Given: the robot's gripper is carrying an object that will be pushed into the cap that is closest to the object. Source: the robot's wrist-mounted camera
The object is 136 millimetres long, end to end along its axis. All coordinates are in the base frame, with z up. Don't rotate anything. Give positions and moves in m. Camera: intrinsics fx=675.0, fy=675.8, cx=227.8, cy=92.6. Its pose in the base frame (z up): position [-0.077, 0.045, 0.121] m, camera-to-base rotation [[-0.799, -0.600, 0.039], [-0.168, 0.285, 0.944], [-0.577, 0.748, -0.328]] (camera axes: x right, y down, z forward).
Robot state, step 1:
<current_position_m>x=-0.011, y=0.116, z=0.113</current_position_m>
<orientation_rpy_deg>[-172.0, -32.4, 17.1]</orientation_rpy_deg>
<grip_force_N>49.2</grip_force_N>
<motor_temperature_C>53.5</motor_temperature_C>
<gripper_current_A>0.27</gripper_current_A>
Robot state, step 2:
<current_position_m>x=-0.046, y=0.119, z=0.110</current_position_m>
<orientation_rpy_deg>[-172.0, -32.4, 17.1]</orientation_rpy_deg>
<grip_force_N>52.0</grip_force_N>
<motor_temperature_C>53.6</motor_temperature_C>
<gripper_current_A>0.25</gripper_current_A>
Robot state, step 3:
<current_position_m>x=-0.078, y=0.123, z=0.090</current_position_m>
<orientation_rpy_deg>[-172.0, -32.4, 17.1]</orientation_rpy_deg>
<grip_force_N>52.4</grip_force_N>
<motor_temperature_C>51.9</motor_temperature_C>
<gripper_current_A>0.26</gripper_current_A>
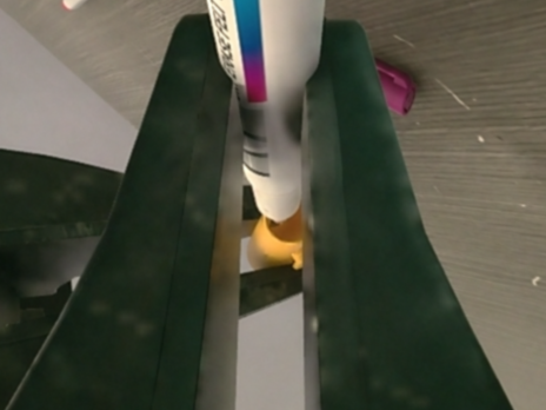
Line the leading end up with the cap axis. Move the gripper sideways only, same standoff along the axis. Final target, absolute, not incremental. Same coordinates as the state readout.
x=-0.080, y=0.123, z=0.088
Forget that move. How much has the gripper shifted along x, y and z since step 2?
x=-0.032, y=0.004, z=-0.020
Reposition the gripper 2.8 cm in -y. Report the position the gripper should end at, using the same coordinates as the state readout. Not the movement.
x=-0.078, y=0.095, z=0.090
